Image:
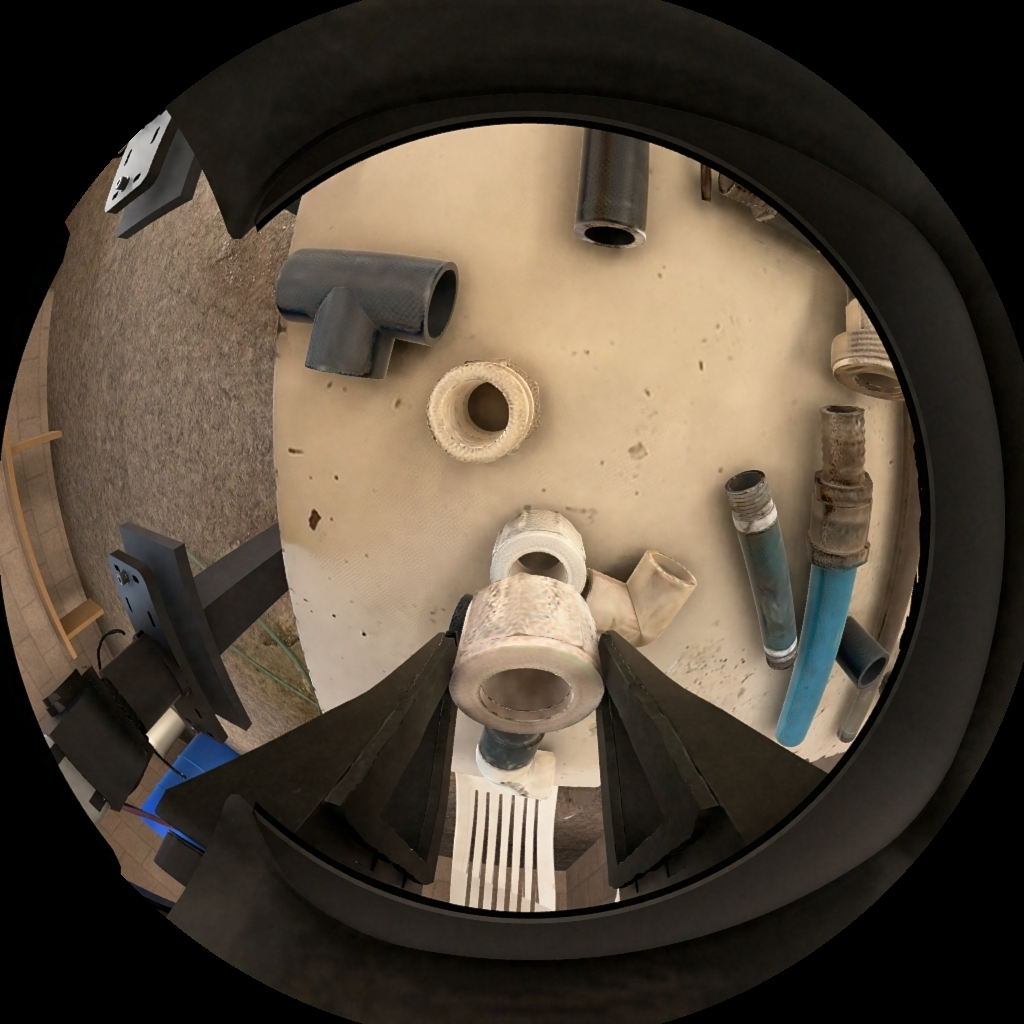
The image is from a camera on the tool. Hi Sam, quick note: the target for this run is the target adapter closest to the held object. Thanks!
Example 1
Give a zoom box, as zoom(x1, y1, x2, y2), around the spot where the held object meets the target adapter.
zoom(400, 460, 670, 730)
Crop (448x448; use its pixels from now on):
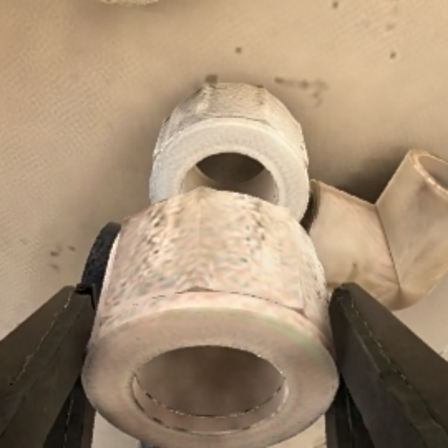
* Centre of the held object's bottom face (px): [213, 274]
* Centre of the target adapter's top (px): [228, 195]
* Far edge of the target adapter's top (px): [224, 260]
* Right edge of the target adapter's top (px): [309, 199]
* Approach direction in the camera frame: [0.08, -0.33, 0.94]
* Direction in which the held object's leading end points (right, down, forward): [0.06, -0.43, 0.90]
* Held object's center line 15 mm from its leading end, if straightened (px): [208, 329]

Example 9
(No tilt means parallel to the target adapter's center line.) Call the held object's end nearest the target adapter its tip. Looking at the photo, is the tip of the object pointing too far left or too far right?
It's pointing too far left.

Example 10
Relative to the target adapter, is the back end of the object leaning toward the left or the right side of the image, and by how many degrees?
Toward the right side, 2 degrees

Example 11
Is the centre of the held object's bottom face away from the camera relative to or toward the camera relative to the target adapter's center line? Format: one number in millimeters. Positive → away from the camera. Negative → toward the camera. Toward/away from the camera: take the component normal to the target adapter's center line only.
-3.8

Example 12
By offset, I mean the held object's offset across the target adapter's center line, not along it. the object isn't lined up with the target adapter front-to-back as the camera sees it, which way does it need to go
back, away from the camera

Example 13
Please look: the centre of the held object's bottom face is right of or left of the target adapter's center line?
Left

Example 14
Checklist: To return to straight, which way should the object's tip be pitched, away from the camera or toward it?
The tip should be pitched 6° away from the camera.

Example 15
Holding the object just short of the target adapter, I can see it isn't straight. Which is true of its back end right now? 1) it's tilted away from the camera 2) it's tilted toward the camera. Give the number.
1
